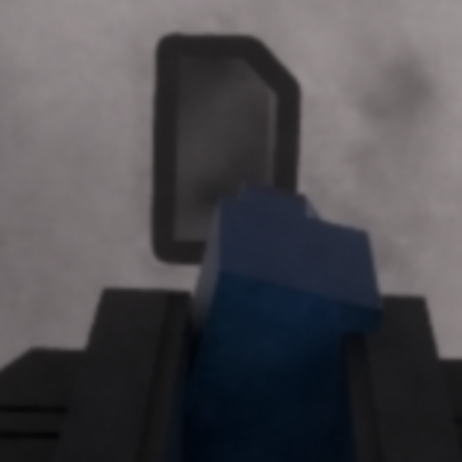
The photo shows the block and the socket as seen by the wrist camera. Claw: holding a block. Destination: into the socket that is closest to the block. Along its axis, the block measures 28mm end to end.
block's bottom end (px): (264, 286)
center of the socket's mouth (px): (226, 151)
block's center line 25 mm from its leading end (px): (262, 406)
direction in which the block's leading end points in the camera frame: [-0.02, -0.20, 0.98]
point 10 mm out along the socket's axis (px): (230, 182)
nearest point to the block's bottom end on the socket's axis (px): (239, 247)
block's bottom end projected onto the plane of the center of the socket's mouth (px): (247, 185)

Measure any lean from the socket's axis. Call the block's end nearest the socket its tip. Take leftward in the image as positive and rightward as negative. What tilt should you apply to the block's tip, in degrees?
4°

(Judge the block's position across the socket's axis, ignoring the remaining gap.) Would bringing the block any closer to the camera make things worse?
No

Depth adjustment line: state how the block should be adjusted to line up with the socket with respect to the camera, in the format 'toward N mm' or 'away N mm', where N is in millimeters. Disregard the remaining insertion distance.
toward 4 mm
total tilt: 4 degrees
